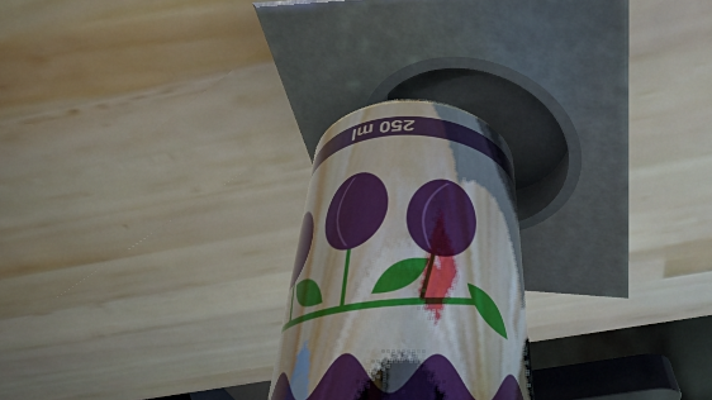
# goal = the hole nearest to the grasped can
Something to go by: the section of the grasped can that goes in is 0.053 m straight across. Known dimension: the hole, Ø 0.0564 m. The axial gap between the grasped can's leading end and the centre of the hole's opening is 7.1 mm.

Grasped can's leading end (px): (414, 154)
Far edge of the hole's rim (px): (440, 218)
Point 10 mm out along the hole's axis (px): (459, 177)
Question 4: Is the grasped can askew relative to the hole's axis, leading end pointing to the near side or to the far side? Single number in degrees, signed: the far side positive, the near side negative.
-7
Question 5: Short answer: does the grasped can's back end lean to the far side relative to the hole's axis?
Yes
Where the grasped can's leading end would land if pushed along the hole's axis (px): (421, 139)
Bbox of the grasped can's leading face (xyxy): [329, 94, 499, 203]
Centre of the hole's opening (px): (466, 154)
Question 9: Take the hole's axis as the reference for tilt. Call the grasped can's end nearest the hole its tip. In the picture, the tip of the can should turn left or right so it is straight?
right
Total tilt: 17°
